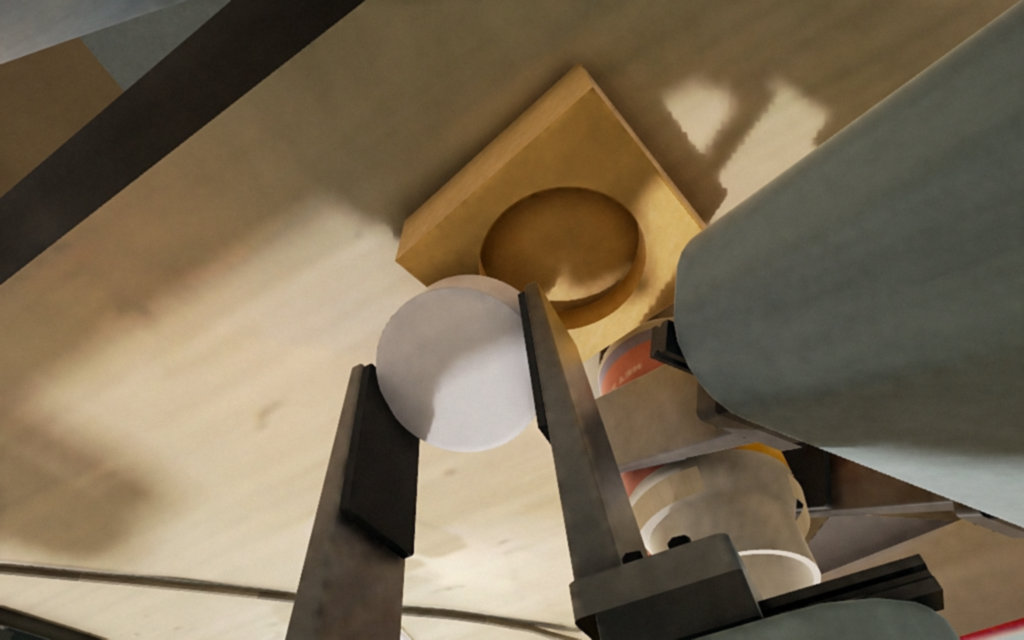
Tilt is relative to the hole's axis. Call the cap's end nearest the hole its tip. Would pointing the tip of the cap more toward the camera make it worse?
No

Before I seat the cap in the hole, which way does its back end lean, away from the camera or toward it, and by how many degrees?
Toward the camera, by 23 degrees.

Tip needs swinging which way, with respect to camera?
Toward the camera.

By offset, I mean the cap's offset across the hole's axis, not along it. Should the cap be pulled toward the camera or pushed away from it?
pulled

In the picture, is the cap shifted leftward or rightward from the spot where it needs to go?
It's shifted leftward.

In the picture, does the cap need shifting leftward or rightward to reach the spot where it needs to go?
It needs shifting rightward.

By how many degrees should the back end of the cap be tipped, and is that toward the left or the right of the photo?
9°, toward the right.

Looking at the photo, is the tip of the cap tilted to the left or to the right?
To the right.
